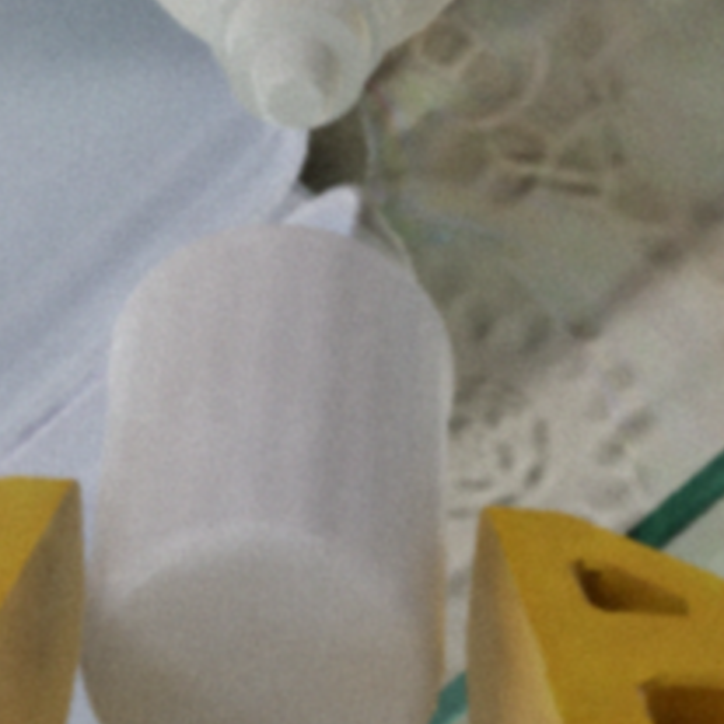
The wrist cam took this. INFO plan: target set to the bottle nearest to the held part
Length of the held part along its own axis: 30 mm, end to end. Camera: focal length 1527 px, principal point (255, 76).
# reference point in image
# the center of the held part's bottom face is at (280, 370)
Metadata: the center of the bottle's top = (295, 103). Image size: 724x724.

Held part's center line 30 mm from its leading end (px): (258, 681)
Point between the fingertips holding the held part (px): (269, 554)
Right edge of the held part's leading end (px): (452, 382)
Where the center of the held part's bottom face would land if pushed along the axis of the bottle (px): (293, 160)
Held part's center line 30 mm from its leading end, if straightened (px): (259, 712)
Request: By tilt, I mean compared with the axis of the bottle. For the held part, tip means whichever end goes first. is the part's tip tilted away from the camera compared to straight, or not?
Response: yes
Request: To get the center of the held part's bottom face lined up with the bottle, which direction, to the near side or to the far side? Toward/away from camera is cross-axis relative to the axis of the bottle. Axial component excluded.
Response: Near side
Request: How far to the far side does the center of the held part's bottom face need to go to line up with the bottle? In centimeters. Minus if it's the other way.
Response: -0.6
